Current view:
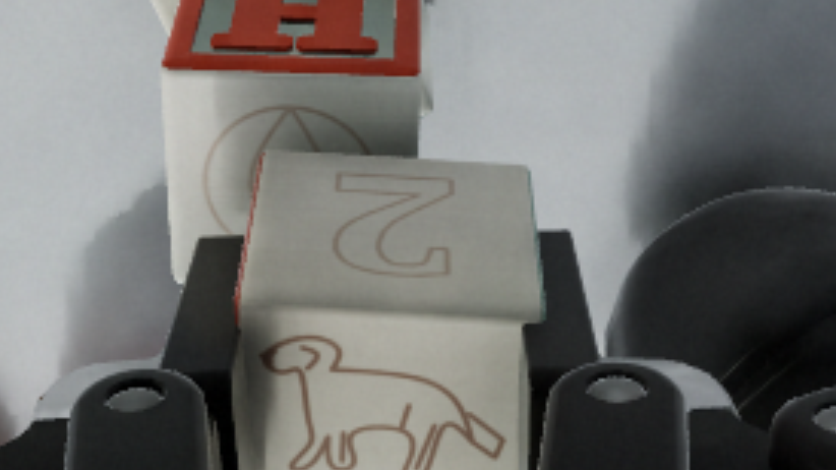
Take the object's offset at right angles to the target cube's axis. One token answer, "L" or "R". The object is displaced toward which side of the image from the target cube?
R

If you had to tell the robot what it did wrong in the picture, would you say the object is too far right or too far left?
I'd say it's too far right.

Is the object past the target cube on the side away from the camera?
Yes

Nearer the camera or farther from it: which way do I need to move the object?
Nearer the camera.

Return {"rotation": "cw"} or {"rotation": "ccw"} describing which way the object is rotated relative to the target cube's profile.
{"rotation": "cw"}

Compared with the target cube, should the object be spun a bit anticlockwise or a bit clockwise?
anticlockwise

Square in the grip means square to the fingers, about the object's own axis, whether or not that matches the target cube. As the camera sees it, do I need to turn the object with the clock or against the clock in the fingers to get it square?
against

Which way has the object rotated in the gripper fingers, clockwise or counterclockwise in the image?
Clockwise

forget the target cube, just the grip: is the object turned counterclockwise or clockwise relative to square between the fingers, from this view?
clockwise
